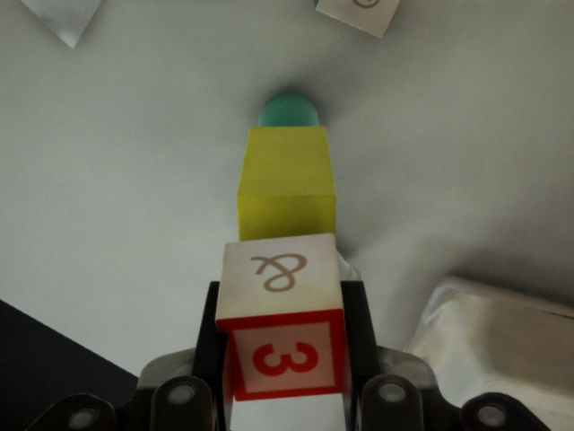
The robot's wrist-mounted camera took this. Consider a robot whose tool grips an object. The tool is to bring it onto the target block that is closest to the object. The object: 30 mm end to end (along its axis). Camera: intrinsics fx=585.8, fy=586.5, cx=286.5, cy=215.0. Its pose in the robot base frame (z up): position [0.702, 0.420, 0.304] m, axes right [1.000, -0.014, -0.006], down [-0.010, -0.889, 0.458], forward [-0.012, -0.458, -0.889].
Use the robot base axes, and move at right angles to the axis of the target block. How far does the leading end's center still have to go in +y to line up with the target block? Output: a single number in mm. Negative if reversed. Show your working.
Move right ≈ 0.4 mm, along [1.00, -0.03, 0.00]
Move away from the camera ≈ -7.7 mm, along [-0.03, -1.00, 0.00]
y: 0.4 × -0.03 + -7.7 × -1.0 = 7.7 mm
Final answer: 7.7

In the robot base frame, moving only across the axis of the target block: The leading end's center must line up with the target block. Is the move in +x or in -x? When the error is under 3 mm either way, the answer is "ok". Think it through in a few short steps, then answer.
Move right ≈ 0.4 mm, along [1.00, -0.03, 0.00]
Move away from the camera ≈ -7.7 mm, along [-0.03, -1.00, 0.00]
x: 0.4 × 1.0 + -7.7 × -0.03 = 0.6 mm
Final answer: ok

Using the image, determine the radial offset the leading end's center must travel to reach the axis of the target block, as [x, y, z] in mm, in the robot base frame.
[0.6, 7.7, 0.0]

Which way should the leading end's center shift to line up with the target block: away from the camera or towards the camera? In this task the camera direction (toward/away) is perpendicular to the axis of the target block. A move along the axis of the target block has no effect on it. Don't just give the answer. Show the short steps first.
Leading end at [284, 278], target block at [286, 239]
Gap along the axis ≈ 9.2 mm
Pushed straight on, it lands at [285, 261]
Its miss has a component of 22.3 px away from the camera
Scale that way ≈ 2.89 px/mm
Offset = 22.3 / 2.89 = 7.7 mm
Final answer: towards

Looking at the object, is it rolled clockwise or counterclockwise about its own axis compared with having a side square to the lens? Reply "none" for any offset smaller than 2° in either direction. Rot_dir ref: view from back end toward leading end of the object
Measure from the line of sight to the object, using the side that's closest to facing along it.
counterclockwise

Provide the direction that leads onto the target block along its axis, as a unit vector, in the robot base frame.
[0.00, 0.00, -1.00]

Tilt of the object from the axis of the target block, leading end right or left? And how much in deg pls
left, 1°

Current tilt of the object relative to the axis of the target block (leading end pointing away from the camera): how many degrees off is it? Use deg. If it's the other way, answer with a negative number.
-7

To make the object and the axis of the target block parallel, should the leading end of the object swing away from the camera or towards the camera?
away

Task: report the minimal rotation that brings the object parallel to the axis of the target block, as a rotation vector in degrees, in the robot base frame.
[-7, -1, 0]

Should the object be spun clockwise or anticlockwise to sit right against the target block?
clockwise

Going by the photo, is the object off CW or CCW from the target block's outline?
It's off 5° CCW.

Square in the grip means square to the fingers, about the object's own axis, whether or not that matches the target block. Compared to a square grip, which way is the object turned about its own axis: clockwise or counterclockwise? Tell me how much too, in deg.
counterclockwise, 6°

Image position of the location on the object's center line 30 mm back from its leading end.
[285, 358]

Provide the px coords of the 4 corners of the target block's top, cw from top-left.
[235, 195], [337, 194], [334, 279], [240, 280]

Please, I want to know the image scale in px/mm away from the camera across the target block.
3.0

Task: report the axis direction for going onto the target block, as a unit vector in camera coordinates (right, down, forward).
[0.01, -0.46, 0.89]

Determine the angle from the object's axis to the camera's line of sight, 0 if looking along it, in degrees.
41°

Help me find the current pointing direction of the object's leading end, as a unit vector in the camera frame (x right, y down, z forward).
[-0.01, -0.57, 0.82]

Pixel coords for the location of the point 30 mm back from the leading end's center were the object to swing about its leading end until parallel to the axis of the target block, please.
[283, 347]
